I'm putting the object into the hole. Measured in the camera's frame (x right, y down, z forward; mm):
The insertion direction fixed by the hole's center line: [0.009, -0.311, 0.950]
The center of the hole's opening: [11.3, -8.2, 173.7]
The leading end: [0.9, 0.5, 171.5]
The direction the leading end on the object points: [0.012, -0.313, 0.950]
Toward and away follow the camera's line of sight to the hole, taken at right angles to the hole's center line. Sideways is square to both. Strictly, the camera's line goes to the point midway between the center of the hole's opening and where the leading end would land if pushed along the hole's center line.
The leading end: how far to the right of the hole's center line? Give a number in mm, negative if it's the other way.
-11
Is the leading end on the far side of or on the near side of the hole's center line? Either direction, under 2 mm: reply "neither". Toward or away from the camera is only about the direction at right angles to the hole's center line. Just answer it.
Far side
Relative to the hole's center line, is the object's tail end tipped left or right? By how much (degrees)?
0 deg
